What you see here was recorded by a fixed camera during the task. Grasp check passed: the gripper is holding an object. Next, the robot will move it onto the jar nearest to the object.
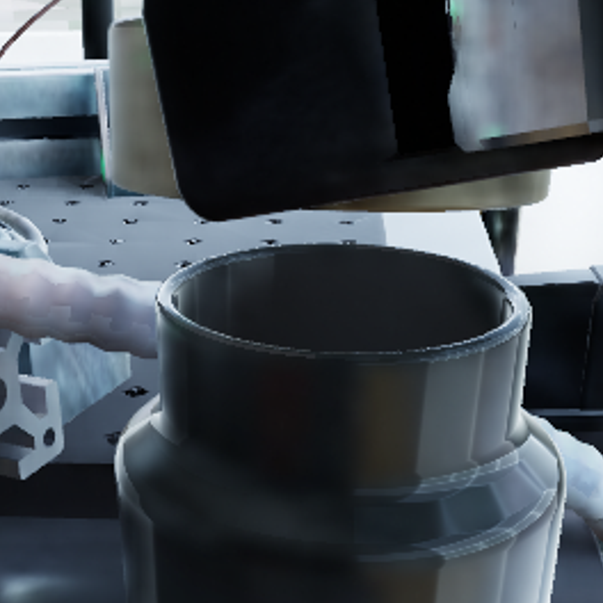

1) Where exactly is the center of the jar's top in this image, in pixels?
[339, 289]

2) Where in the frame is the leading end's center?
[324, 188]

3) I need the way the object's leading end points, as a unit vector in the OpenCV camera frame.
[-0.02, 0.92, 0.39]

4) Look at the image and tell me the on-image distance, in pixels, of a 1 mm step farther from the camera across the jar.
2.5

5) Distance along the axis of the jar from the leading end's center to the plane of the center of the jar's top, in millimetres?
13.3 mm

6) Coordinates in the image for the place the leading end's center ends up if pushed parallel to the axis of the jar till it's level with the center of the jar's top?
[321, 303]

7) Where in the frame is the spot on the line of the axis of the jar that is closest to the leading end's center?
[342, 177]

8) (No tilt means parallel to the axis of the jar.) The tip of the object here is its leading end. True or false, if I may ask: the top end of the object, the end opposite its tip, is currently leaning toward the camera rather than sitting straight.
False

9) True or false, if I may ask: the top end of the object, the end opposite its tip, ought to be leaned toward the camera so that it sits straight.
True

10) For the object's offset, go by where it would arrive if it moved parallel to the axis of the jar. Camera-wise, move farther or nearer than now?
Farther

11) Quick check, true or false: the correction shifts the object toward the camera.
False

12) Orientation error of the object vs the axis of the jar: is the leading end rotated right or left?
left

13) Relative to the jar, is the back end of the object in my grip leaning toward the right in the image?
Yes
